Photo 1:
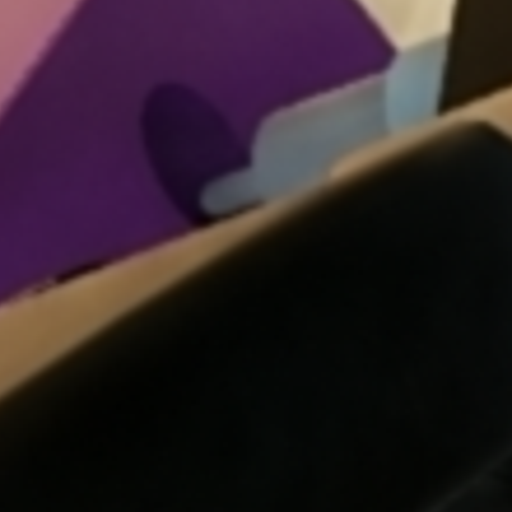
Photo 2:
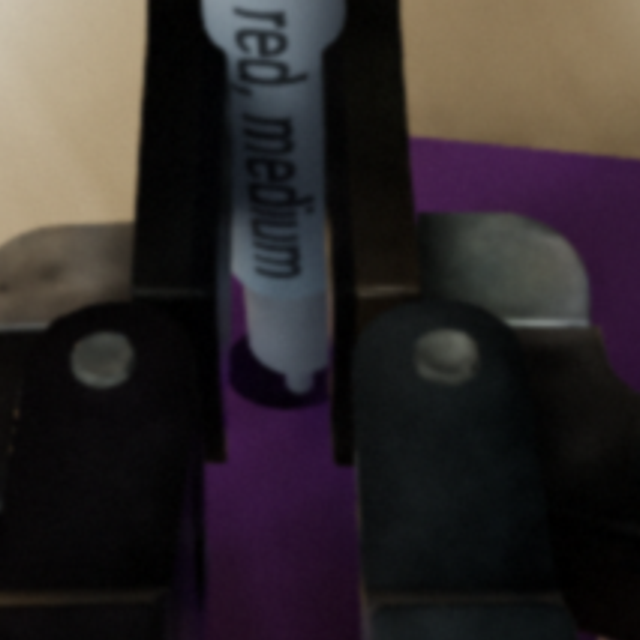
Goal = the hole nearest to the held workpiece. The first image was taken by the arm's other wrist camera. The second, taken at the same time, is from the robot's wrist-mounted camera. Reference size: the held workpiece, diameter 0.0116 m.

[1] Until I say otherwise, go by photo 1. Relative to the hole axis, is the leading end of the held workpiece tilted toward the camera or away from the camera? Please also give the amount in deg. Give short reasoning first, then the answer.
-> If it were straight, the held workpiece would be seen about 60° from end-on
It's seen about 50° from end-on
Its rear end leans 60 - 50 = 10° toward the camera, so its leading end points away from the camera
So: Away, 10°
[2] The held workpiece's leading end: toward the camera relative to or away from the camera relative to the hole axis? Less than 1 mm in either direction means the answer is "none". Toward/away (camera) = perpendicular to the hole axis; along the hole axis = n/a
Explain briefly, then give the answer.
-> Photo 1: leading end at (205, 202), hole at (200, 160)
Photo 2: leading end at (300, 387), hole at (292, 363)
Let g be the gap along the axis, d the offset away from photo 1's camera, and s the offset downward in photo 1
s ≈ 2.9 mm
In photo 1 it looks -1.3 mm out along the axis: 0.87 g + 0.5 d = -1.3
In photo 2 it looks 0.5 mm across the axis (right is positive): 0.62 d + 0.78 s = 0.5
Solving: g = 0.1 mm, d = -2.8 mm
So: Toward
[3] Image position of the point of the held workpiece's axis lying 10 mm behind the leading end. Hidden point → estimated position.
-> (303, 167)
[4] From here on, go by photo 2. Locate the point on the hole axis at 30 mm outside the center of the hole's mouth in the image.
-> (267, 119)
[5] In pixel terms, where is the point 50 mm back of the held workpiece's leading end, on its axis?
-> (277, 43)
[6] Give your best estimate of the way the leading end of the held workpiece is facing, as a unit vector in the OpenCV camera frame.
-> [0.11, 0.66, 0.75]
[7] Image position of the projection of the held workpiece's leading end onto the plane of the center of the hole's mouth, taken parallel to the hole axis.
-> (300, 389)
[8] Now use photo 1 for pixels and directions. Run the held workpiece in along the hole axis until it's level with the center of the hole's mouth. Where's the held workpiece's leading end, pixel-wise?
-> (203, 203)
